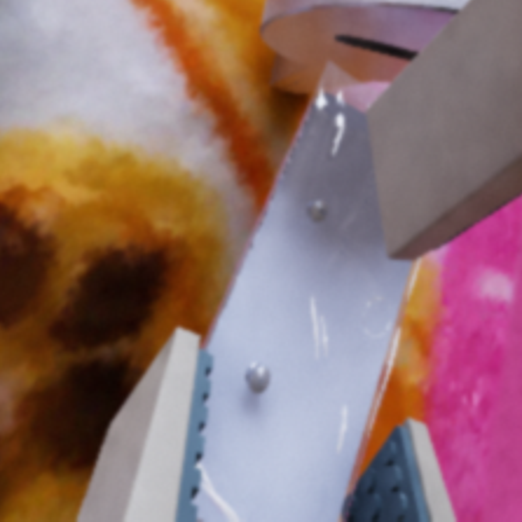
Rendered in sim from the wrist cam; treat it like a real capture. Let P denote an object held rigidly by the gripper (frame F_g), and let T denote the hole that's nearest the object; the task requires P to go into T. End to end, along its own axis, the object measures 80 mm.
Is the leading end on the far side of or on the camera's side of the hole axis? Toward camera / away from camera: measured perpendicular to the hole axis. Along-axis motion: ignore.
Far side
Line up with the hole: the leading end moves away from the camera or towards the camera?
Towards
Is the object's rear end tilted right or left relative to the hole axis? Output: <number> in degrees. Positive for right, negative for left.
-15
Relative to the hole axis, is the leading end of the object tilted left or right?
Right
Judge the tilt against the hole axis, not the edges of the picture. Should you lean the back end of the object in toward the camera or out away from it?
away
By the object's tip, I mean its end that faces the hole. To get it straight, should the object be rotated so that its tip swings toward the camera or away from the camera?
Toward the camera
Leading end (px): [393, 98]
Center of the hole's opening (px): [411, 56]
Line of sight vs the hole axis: 76°
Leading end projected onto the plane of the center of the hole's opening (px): [396, 65]
